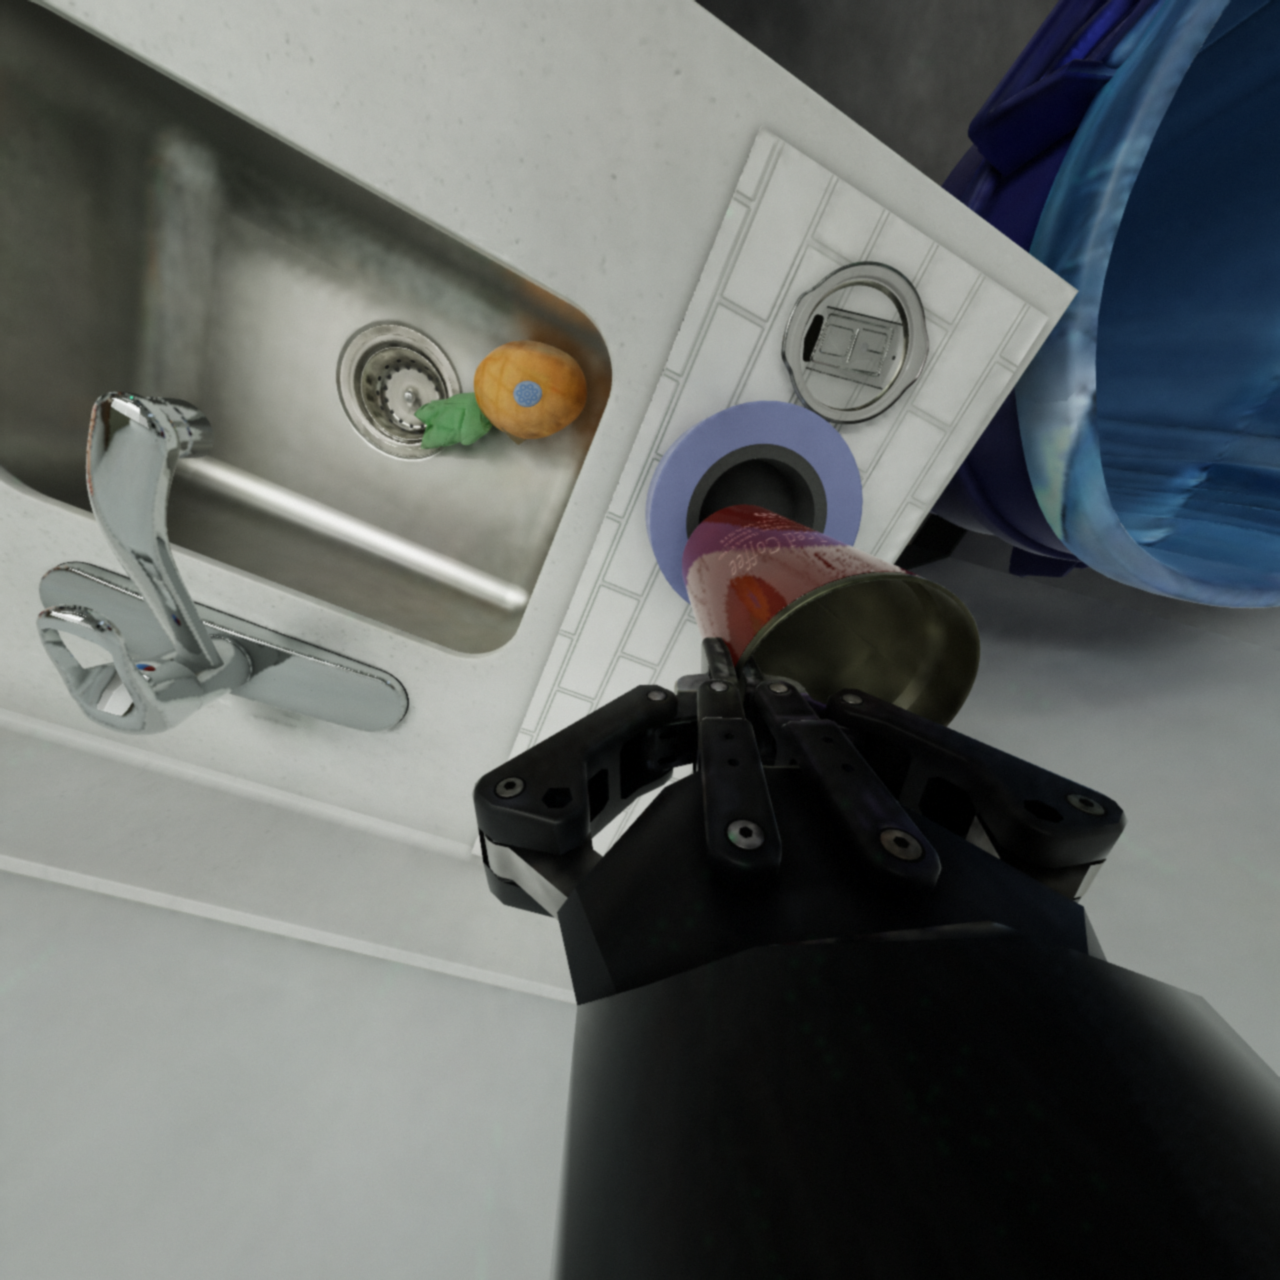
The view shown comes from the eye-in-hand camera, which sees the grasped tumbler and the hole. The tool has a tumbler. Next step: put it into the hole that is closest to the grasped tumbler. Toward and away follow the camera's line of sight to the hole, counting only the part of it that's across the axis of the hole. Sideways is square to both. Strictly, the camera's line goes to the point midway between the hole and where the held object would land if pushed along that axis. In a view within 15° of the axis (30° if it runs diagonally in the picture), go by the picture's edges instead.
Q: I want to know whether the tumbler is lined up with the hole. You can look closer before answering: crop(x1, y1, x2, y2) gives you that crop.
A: crop(530, 370, 910, 750)
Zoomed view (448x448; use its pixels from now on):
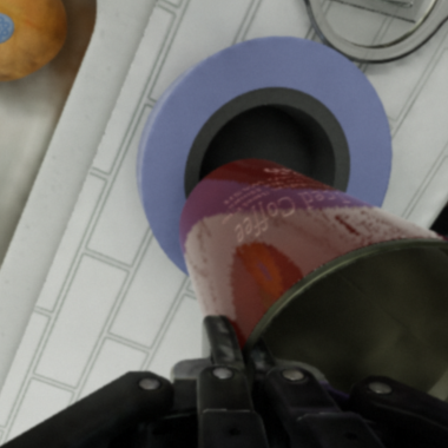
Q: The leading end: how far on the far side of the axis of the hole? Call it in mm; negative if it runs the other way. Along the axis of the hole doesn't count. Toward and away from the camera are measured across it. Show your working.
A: Leading end at [243, 225], hole at [267, 178]
Gap along the axis ≈ 16.7 mm
Pushed straight in, it lands at [235, 219]
Its miss has a component of 4.3 px to the near side
Scale that way ≈ 1.74 px/mm
Offset = 4.3 / 1.74 = 2.5 mm
Final answer: -2.5
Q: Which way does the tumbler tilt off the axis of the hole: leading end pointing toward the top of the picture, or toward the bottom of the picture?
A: up
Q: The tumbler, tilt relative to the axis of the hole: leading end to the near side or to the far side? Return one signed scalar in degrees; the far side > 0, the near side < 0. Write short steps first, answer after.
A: If it were straight, the tumbler would be seen about 19° from end-on
It's seen about 26° from end-on
Its rear end leans 26 - 19 = 7° to the far side, so its leading end points to the near side
Final answer: -7
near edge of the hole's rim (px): [210, 142]
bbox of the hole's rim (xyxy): [199, 104, 335, 245]
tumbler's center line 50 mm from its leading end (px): [275, 262]
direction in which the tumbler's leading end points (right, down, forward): [-0.10, -0.48, 0.87]
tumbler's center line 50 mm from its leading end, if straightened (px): [271, 249]
